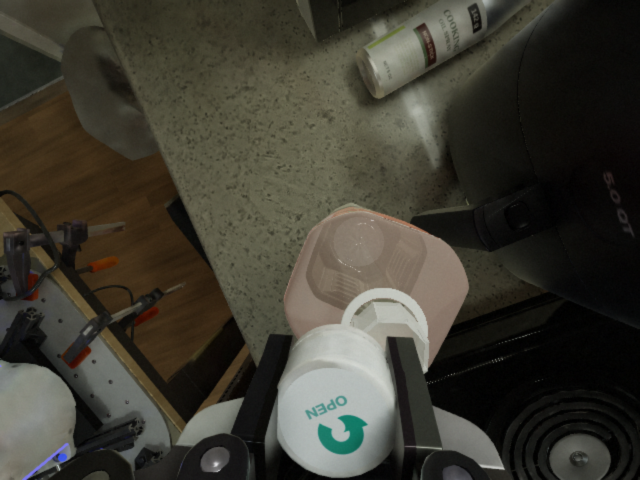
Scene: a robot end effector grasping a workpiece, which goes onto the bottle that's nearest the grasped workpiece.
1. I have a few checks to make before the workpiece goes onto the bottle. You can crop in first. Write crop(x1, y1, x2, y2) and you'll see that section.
crop(210, 150, 540, 480)
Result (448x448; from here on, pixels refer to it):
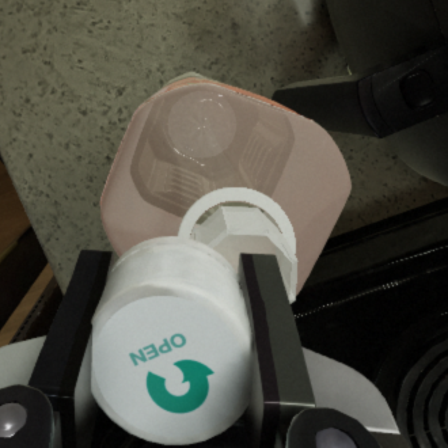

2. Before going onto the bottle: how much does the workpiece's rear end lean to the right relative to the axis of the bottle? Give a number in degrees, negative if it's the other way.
0.7

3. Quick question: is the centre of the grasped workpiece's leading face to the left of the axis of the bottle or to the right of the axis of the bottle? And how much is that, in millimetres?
16.7 mm left

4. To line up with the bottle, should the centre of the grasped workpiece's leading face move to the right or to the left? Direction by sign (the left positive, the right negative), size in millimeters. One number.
-16.7

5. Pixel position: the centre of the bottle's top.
(245, 277)

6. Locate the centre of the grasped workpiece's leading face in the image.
(174, 304)

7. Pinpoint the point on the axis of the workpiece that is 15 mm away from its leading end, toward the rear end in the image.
(172, 344)

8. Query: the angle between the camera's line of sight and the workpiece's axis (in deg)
27.3

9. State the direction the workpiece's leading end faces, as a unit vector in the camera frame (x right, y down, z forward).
[0.07, -0.10, 0.99]

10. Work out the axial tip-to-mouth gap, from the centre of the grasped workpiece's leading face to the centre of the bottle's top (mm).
9.5

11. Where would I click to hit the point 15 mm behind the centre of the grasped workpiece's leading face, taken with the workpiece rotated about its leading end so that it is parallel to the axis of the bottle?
(171, 345)

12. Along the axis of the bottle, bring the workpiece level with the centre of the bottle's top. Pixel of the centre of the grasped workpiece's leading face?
(175, 284)
